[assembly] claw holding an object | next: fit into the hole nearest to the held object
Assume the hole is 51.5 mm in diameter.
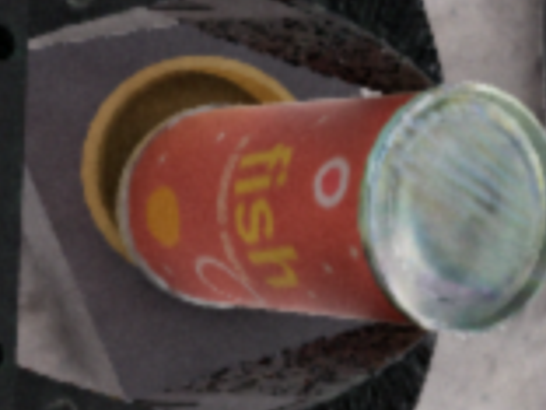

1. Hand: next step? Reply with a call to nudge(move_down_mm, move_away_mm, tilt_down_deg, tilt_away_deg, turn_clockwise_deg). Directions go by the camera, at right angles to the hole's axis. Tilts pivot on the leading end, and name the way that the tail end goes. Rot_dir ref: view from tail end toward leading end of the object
nudge(-8.5, -3.5, 0, 0, 0)
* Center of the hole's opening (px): [216, 171]
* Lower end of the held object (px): [230, 205]
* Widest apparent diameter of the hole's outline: 218 px
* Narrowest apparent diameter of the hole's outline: 207 px
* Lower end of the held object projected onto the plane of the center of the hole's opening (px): [230, 205]
